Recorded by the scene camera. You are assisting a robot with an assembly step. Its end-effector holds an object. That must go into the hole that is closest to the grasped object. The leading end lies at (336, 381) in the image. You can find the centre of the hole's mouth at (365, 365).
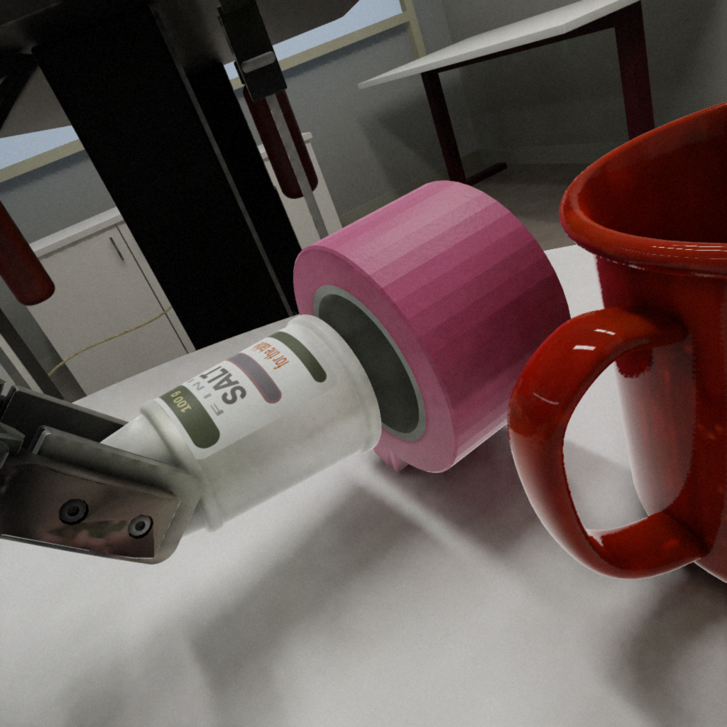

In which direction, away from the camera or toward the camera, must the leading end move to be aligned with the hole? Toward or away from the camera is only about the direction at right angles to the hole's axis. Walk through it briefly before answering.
Leading end at (336, 381), hole at (365, 365)
Gap along the axis ≈ 6.5 mm
Pushed straight in, it lands at (353, 370)
Its miss has a component of 12.7 px away from the camera
Scale that way ≈ 1.18 px/mm
Offset = 12.7 / 1.18 = 10.8 mm
So: toward
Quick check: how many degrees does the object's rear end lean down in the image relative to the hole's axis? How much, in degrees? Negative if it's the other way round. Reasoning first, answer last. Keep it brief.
Leading end at (336, 381)
30 mm back along its center line: (248, 431)
If it were straight, that would be at (250, 437)
The difference has a component of 5.7 px up in the image
At about 3.61 px/mm, that's 5.7 / 3.61 = 1.6 mm
Its rear end leans asin(1.6 / 30) = 3° that way, so its leading end points down in the image
So: -3
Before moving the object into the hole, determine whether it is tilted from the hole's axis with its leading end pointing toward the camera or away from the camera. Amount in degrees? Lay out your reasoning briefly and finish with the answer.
If it were straight, the object would be seen about 72° from end-on
It's seen about 68° from end-on
Its rear end leans 72 - 68 = 4° toward the camera, so its leading end points away from the camera
So: 4 degrees away
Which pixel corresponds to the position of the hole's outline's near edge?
(393, 347)
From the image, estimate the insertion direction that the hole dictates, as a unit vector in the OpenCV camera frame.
[0.79, -0.51, 0.35]
